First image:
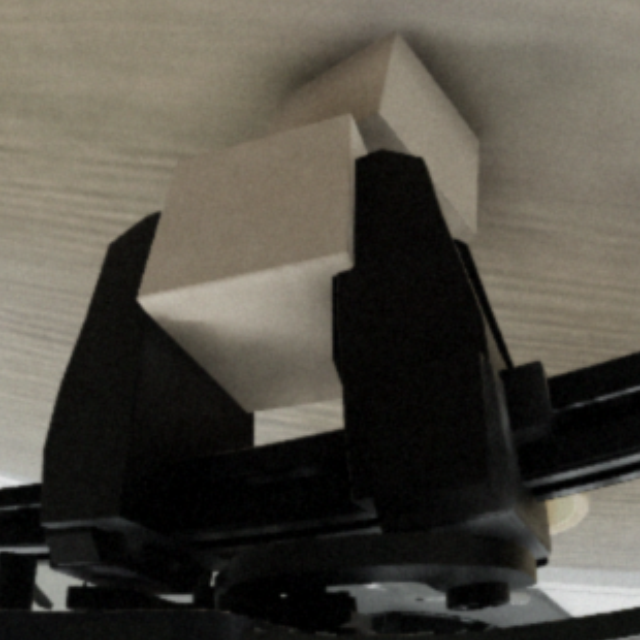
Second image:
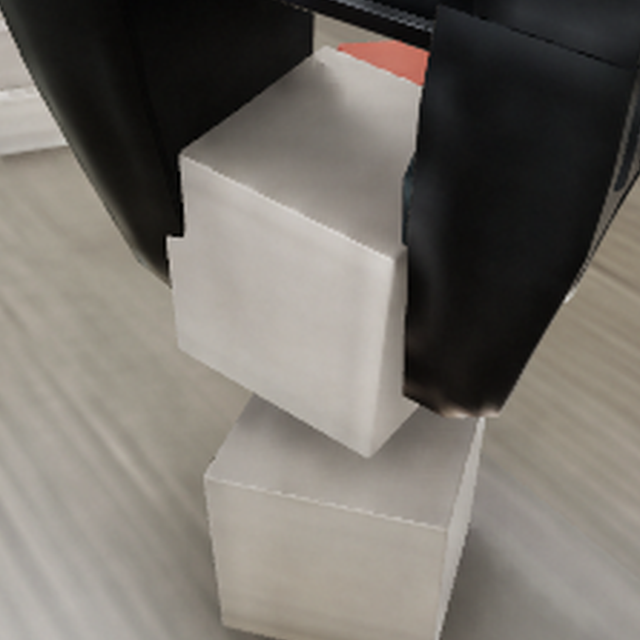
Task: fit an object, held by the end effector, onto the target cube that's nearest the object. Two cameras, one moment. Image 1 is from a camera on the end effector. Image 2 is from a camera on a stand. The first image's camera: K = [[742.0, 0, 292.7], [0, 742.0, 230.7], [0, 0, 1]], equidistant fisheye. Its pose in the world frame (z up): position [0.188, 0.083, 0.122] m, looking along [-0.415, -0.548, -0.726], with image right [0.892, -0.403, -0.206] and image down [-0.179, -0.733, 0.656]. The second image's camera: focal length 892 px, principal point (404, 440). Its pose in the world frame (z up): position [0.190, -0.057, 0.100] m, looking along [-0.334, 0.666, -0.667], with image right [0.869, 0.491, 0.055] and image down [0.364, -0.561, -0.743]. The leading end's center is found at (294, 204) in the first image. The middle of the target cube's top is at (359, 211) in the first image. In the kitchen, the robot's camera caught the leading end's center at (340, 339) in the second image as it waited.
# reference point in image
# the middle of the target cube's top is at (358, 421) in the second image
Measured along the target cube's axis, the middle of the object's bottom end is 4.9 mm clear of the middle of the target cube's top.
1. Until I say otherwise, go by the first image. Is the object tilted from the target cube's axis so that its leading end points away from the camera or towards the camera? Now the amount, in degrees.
Towards, 1°
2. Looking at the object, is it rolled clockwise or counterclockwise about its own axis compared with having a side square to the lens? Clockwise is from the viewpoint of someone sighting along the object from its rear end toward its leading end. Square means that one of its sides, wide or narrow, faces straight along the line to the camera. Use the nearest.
Counterclockwise
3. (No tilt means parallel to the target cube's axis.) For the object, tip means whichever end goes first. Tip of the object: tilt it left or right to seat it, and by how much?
Right by 8°
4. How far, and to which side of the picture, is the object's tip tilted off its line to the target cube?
8° to the left
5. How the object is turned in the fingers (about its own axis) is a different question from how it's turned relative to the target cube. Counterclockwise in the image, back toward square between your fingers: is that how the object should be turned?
Yes
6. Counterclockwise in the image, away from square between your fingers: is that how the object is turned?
No
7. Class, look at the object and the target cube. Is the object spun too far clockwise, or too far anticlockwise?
clockwise
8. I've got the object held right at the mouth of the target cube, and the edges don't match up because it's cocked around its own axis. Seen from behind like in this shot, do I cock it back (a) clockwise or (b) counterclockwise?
b
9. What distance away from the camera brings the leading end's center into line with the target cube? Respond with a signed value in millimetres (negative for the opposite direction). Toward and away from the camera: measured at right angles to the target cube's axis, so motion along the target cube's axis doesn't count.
2.1
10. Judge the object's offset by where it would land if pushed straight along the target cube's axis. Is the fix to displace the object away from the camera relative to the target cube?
Yes
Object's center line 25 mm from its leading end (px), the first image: (281, 327)
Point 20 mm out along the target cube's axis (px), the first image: (339, 298)
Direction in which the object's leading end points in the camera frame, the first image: [0.07, -0.69, 0.72]
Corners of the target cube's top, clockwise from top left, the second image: (285, 335), (493, 375), (449, 530), (200, 476)
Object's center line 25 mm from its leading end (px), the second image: (353, 166)
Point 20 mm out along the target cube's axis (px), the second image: (361, 281)
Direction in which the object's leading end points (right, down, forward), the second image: [-0.11, 0.65, 0.75]
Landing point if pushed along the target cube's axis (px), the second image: (340, 370)
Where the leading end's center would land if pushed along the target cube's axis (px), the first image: (301, 185)
